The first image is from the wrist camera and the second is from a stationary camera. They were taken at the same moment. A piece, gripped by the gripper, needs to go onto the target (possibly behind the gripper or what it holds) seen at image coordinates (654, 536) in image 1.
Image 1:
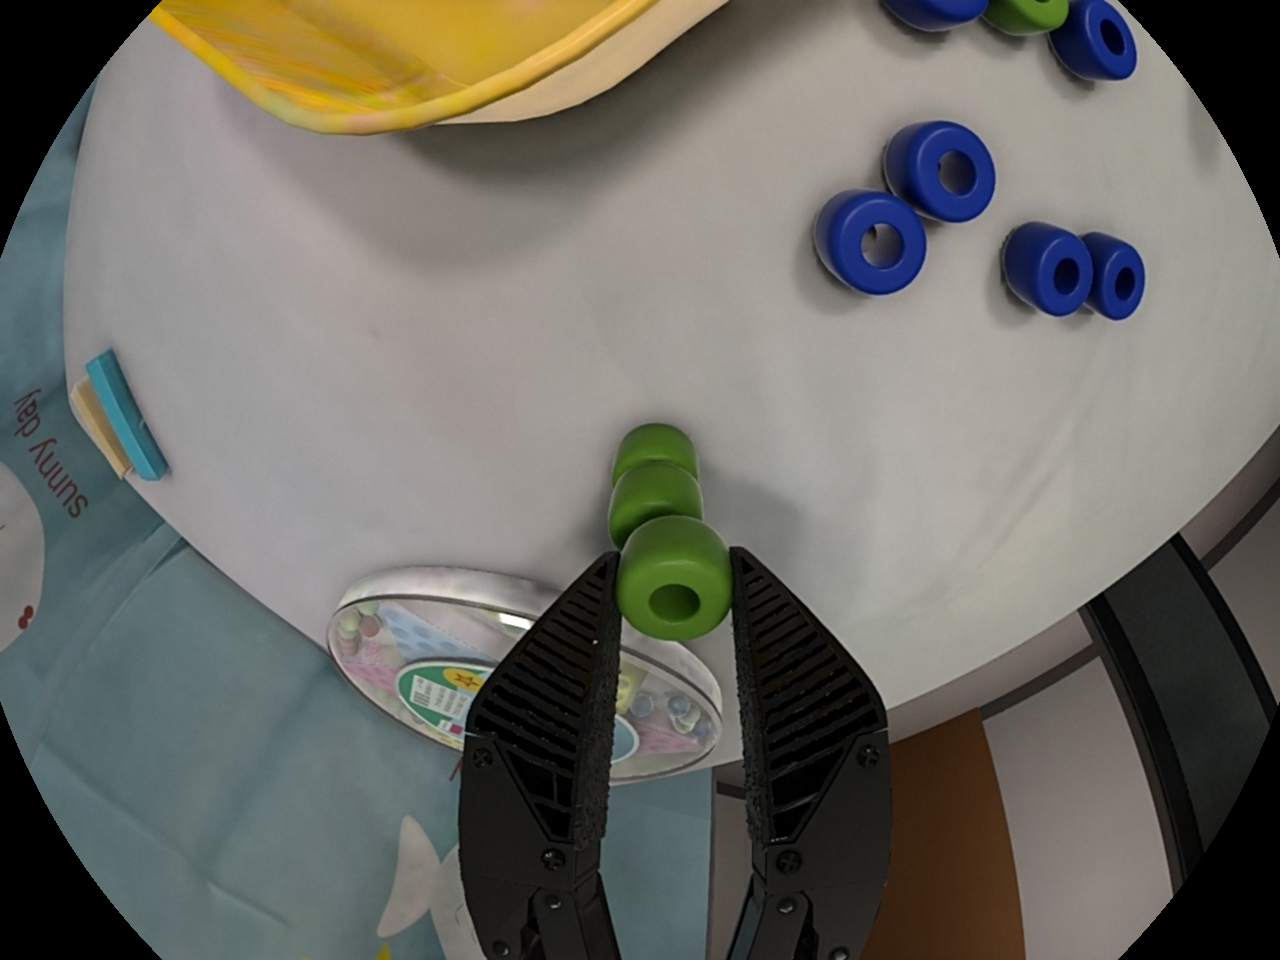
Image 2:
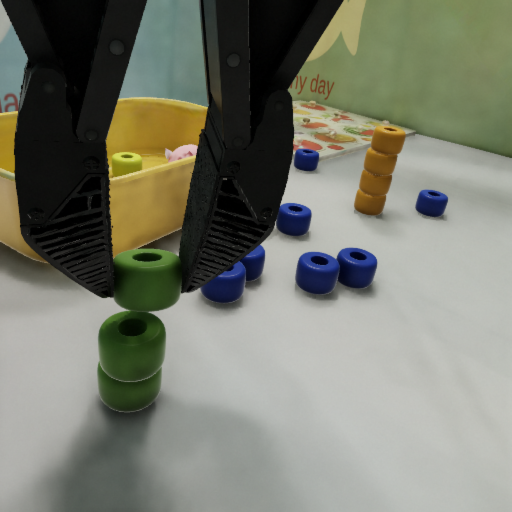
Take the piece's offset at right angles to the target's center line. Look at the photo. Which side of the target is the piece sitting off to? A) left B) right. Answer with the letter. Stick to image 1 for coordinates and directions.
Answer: B

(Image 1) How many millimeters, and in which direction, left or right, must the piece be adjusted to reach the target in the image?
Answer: 6.0 mm, left

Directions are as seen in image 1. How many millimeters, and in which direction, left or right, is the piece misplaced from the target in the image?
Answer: 6.0 mm, right

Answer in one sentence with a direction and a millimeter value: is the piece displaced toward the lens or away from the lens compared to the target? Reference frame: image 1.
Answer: It is displaced 3.8 mm toward the lens.

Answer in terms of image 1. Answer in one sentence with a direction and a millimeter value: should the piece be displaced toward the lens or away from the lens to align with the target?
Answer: It should be displaced 3.8 mm away from the lens.

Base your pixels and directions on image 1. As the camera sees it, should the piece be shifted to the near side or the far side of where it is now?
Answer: the far side

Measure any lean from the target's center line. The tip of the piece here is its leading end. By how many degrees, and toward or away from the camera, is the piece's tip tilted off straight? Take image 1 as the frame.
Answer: 12 degrees, away from the camera.
